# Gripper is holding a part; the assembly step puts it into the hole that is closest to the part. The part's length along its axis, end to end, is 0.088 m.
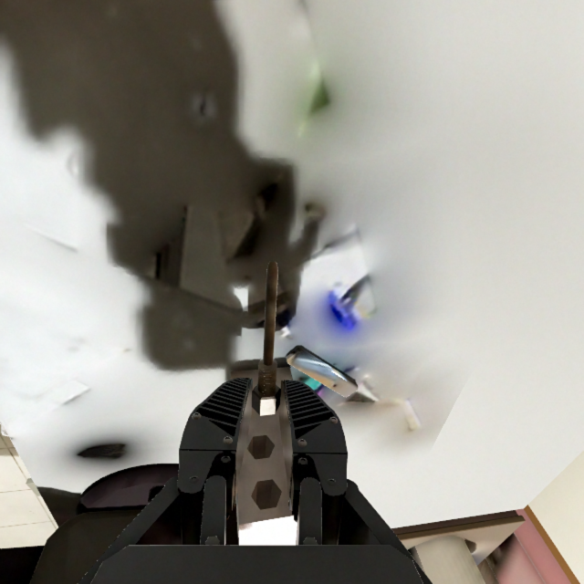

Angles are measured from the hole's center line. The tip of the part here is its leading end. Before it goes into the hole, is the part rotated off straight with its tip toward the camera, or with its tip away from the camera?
It's rotated with its tip toward the camera.
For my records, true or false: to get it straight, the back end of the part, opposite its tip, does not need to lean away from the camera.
True
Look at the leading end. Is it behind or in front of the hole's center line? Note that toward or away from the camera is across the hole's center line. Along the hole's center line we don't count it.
Behind
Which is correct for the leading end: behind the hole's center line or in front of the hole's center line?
Behind
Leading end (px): [265, 406]
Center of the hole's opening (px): [260, 446]
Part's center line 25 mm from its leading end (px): [267, 371]
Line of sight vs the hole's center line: 31 deg
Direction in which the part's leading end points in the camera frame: [-0.07, 0.90, 0.44]
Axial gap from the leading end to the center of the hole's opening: 0.0346 m
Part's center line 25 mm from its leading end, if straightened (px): [267, 376]
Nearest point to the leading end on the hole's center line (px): [262, 411]
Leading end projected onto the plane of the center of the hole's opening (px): [263, 442]
